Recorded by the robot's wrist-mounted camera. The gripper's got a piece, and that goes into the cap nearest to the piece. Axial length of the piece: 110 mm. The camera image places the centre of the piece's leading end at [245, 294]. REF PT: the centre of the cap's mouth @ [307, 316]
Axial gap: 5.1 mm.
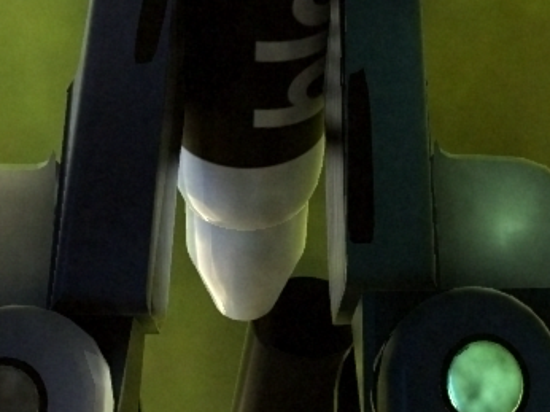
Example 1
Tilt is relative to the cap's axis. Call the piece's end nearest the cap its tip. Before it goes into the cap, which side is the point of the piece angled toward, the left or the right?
It's angled toward the right.
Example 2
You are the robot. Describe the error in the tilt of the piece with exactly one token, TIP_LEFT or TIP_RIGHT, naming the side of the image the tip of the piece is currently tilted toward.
TIP_RIGHT
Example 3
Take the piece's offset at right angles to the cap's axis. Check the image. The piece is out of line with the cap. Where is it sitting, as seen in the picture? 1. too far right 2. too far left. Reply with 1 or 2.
2
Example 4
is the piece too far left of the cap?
yes
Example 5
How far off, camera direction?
2.8 mm too close to the camera.
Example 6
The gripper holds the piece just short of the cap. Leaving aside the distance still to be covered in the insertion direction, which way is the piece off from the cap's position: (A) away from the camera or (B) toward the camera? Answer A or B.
B
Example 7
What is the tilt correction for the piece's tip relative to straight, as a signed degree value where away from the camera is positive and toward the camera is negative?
-8°
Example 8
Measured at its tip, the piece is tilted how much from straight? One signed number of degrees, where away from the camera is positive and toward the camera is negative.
+8°
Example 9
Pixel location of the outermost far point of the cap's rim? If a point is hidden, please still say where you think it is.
[310, 278]
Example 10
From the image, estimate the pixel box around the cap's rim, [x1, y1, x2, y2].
[253, 278, 362, 359]
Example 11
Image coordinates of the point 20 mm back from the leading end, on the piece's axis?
[248, 174]
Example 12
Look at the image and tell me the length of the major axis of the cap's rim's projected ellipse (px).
110
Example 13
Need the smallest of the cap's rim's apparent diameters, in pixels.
80
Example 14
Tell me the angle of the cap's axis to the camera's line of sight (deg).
47
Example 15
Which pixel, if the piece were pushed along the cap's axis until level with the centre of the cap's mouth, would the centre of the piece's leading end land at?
[242, 326]
